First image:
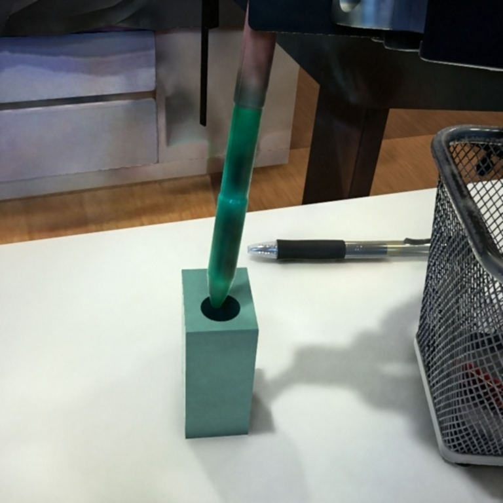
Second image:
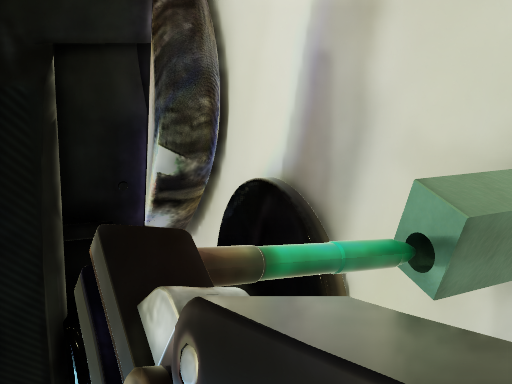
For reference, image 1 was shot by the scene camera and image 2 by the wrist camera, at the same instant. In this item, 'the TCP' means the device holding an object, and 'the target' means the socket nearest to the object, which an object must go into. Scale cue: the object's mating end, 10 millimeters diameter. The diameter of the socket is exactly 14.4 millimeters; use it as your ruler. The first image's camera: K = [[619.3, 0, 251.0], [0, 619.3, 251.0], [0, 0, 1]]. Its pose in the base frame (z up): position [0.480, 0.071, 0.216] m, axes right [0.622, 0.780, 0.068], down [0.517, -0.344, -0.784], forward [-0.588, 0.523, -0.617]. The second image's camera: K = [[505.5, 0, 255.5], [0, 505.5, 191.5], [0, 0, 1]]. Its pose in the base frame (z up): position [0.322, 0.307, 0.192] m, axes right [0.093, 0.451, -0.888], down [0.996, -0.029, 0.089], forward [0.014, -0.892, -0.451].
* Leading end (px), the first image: (215, 306)
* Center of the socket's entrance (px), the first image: (220, 307)
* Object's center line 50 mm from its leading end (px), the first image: (237, 175)
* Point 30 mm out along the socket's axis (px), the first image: (223, 241)
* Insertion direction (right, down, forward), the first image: [-0.07, 0.78, 0.62]
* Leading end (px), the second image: (412, 251)
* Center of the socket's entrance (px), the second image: (419, 252)
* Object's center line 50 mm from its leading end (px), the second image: (314, 259)
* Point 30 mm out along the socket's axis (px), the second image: (351, 265)
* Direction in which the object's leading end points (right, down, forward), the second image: [0.78, 0.03, 0.63]
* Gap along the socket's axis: 1.2 mm
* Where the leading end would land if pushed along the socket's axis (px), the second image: (415, 251)
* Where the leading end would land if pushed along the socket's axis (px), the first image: (215, 308)
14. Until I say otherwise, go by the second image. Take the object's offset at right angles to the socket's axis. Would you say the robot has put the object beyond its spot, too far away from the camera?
Yes
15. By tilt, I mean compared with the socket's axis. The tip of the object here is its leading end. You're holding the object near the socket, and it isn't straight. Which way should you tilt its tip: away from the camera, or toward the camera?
toward
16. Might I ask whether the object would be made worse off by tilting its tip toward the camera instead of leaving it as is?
No
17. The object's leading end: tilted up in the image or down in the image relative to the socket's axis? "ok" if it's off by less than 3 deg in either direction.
Down
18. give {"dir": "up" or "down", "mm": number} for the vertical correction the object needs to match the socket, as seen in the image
{"dir": "down", "mm": 0.8}
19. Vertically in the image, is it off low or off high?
High
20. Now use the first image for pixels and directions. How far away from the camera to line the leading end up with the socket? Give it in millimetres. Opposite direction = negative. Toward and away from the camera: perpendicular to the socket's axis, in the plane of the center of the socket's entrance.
+0.8
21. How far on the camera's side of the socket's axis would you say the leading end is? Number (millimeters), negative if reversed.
+0.8
